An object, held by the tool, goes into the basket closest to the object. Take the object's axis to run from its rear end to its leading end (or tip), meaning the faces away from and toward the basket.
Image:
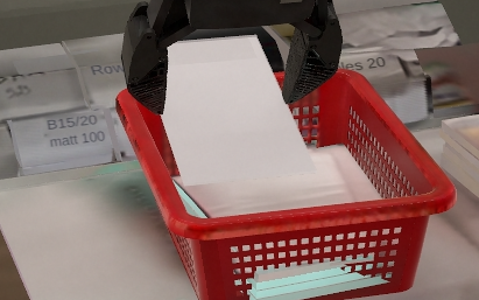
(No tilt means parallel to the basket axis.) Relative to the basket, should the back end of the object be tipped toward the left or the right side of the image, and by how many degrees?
Toward the left side, 3 degrees
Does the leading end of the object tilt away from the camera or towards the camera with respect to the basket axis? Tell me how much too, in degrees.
away, 11°
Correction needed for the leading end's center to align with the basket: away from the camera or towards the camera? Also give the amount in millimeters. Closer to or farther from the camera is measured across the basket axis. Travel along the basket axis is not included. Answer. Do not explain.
towards, 14 mm
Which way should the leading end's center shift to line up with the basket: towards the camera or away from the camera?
towards
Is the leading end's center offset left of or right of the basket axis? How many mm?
left, 36 mm
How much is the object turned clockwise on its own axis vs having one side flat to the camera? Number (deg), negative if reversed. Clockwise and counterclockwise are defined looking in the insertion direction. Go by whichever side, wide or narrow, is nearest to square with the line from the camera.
-13
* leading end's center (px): (222, 106)
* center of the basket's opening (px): (276, 139)
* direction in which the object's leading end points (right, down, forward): [-0.03, 0.84, 0.54]
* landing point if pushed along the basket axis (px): (223, 131)
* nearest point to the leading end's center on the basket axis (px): (276, 113)
